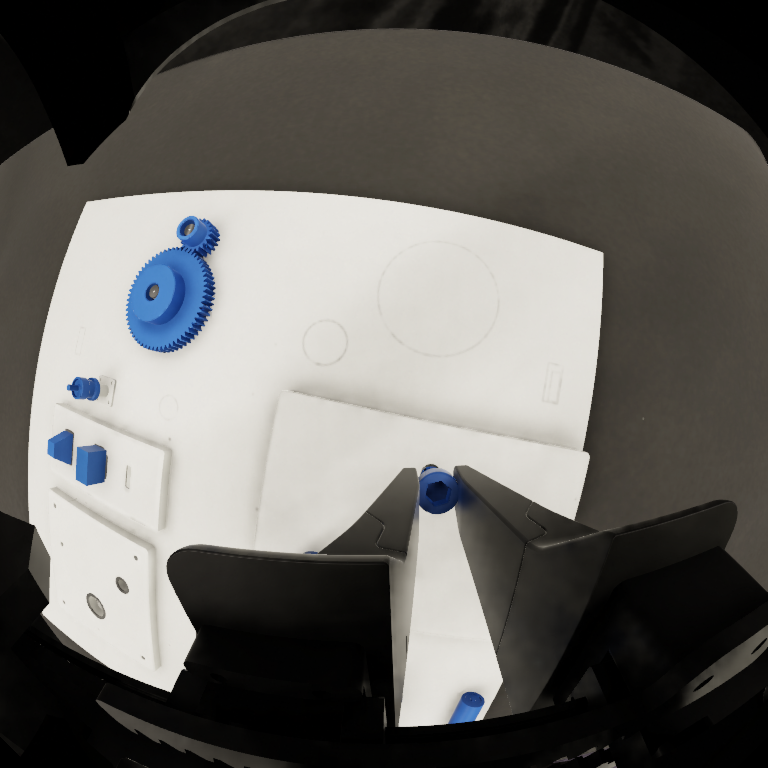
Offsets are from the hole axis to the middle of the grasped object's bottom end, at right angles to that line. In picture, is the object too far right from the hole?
No
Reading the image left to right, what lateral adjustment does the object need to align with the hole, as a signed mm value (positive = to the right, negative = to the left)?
+1.7 mm
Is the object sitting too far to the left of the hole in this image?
Yes
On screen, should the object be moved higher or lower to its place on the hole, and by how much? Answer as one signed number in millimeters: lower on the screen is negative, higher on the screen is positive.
-4.1 mm
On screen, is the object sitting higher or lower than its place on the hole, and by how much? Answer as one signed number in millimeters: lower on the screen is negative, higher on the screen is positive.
+4.1 mm
